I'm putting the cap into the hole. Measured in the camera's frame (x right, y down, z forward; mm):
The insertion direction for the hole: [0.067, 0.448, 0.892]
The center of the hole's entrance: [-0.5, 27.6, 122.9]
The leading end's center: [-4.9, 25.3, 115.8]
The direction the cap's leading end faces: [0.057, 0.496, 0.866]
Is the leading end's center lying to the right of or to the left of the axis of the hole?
left
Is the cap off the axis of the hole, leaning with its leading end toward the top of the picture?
no
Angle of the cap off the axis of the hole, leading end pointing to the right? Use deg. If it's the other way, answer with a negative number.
-1
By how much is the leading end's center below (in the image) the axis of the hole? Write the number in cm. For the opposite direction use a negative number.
+0.11
